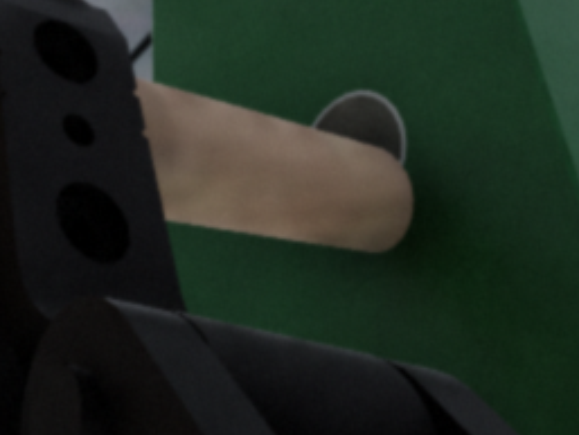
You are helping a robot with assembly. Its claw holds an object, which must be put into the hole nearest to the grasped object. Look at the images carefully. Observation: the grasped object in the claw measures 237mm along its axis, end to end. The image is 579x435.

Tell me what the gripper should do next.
Tilt the object's tail end 12 degrees up in the image and 5 degrees away from the camera, pivoting on its leading end. Shift the object 3.1 mm up in the image and 10.9 mm away from the camera. Then guide it straight in.
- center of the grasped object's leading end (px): [379, 199]
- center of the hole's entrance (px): [349, 155]
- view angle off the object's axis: 44 degrees
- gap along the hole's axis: 2.8 mm
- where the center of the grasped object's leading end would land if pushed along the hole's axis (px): [395, 208]
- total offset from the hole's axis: 11.4 mm
